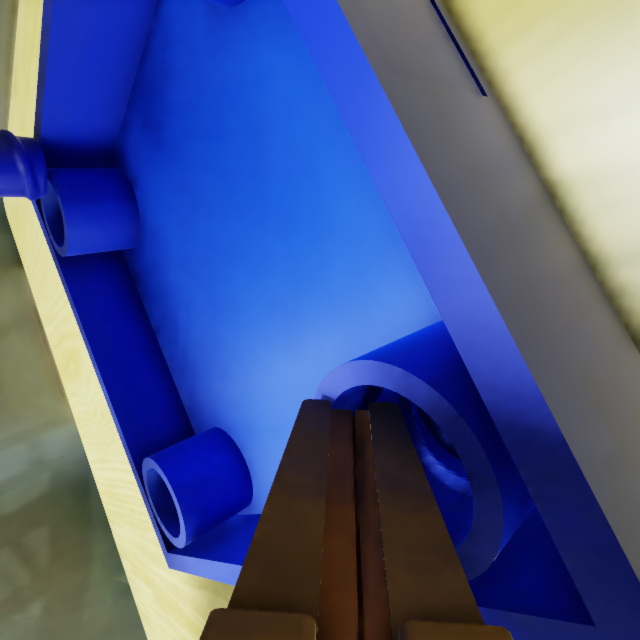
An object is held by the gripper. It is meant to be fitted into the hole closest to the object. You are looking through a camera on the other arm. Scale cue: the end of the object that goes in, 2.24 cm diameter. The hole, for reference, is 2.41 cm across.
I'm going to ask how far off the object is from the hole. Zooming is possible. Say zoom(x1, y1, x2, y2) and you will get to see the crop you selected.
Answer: zoom(0, 10, 290, 300)
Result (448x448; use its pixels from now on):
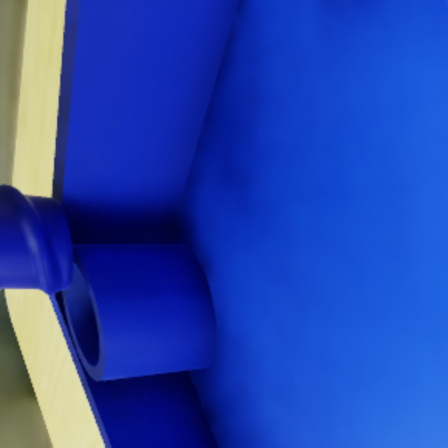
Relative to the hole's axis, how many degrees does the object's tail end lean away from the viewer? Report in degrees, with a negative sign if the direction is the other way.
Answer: 0
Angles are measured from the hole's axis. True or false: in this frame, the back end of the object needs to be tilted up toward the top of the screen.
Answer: False
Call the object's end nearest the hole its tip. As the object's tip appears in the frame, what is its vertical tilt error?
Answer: Tip tilted down
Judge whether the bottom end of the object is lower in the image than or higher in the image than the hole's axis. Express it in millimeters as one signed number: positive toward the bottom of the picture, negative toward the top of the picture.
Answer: -16
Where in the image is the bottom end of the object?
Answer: [61, 245]
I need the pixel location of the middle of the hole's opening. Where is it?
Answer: [81, 314]
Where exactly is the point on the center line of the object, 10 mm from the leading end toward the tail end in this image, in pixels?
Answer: [8, 242]
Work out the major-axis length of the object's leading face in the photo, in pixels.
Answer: 94 px
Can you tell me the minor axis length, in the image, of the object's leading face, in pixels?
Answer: 22 px
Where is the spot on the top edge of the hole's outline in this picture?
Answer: [69, 260]
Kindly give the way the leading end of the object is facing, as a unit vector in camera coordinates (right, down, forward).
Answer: [0.72, -0.17, 0.68]
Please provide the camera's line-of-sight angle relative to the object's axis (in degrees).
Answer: 78°
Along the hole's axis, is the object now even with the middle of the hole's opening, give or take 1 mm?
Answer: Yes
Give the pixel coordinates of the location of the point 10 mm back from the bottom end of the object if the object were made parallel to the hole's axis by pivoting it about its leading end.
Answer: [9, 245]
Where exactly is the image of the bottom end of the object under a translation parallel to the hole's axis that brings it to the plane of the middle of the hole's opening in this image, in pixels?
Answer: [65, 245]
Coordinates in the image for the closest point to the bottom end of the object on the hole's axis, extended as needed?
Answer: [77, 315]
